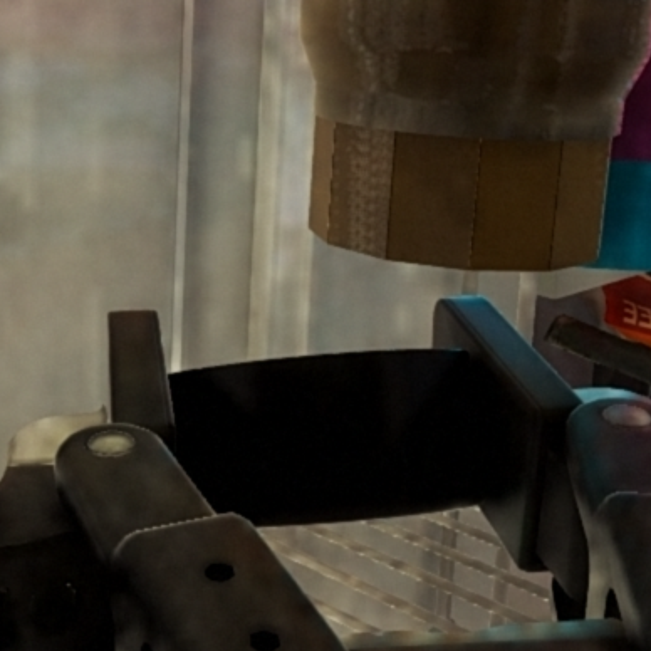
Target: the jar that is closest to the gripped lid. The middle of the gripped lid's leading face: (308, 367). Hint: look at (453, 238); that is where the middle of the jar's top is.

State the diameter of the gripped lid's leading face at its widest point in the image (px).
319
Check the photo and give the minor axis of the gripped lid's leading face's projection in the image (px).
23
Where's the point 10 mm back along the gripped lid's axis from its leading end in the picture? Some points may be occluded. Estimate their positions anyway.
(315, 441)
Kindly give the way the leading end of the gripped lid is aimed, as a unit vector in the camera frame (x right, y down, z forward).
[-0.08, -0.97, 0.22]
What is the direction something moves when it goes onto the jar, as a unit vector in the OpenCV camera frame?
[0.05, -0.98, -0.19]
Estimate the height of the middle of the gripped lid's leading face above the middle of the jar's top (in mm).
19.5
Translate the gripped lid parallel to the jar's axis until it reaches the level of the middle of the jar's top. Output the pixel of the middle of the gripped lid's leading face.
(317, 229)
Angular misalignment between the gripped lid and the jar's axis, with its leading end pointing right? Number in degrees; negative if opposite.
-11
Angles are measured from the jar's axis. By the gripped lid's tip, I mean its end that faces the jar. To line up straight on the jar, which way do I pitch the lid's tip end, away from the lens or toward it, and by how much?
Toward the lens, 22°
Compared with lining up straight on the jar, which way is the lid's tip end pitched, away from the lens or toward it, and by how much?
Away from the lens, 22°
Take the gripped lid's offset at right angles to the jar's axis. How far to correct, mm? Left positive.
-17.9 mm
